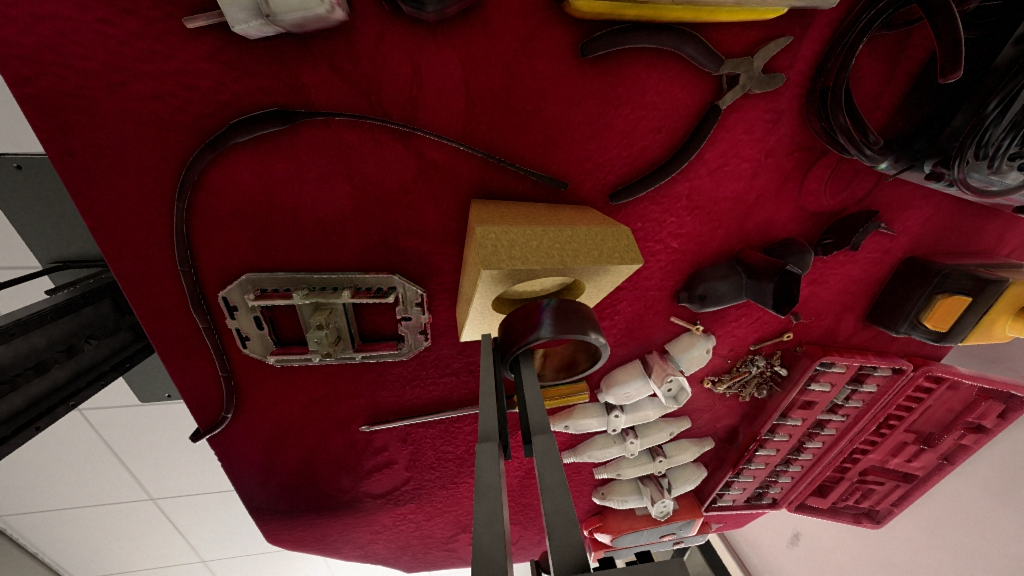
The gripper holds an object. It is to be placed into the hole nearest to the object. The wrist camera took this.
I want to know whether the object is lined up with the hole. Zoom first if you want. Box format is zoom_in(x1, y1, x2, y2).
zoom_in(450, 240, 630, 420)
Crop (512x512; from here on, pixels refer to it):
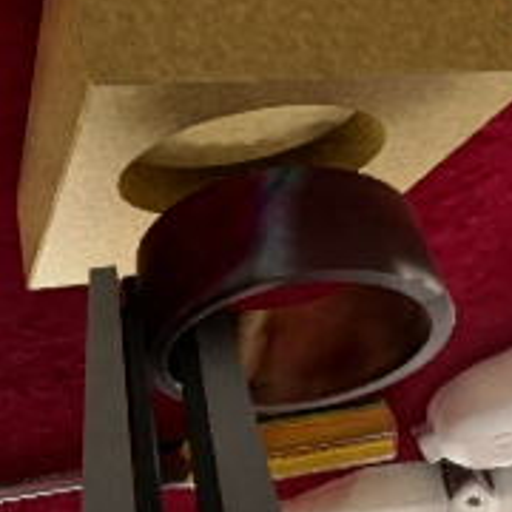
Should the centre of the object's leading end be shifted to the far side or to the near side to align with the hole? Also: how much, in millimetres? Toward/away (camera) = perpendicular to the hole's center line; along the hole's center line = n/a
far side, 5 mm
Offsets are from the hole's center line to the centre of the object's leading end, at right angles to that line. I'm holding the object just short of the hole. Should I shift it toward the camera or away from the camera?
I should shift it away from the camera.
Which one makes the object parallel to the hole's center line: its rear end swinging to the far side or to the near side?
far side
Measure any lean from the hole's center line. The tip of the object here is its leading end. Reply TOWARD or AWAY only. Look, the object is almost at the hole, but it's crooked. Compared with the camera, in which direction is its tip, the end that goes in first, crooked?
AWAY
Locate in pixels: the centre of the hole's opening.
[252, 167]
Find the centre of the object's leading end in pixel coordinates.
[277, 252]
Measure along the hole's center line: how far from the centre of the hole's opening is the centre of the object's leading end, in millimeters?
17 mm
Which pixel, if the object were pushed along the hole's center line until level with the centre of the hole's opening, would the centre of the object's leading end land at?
[253, 156]
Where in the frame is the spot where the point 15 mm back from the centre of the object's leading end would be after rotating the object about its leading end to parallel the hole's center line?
[300, 347]
